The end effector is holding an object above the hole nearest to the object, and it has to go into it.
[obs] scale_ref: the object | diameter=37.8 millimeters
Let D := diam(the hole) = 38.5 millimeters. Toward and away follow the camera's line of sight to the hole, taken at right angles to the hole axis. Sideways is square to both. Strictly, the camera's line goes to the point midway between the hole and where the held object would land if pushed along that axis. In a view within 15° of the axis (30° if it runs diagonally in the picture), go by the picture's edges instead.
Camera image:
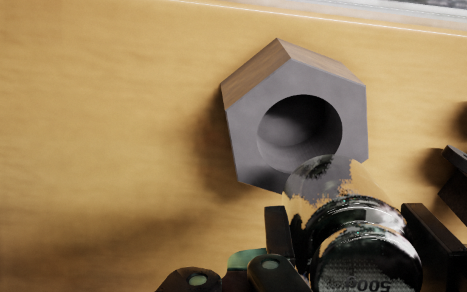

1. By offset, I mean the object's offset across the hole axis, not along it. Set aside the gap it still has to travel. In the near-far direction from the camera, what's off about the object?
It's too far from the camera.

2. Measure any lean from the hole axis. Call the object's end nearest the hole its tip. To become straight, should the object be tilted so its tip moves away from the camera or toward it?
It should be tilted so its tip moves toward the camera.

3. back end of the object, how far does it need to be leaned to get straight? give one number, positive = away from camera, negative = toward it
+9.3°

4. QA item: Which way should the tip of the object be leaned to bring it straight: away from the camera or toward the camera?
The tip should be leaned 9.3° toward the camera.
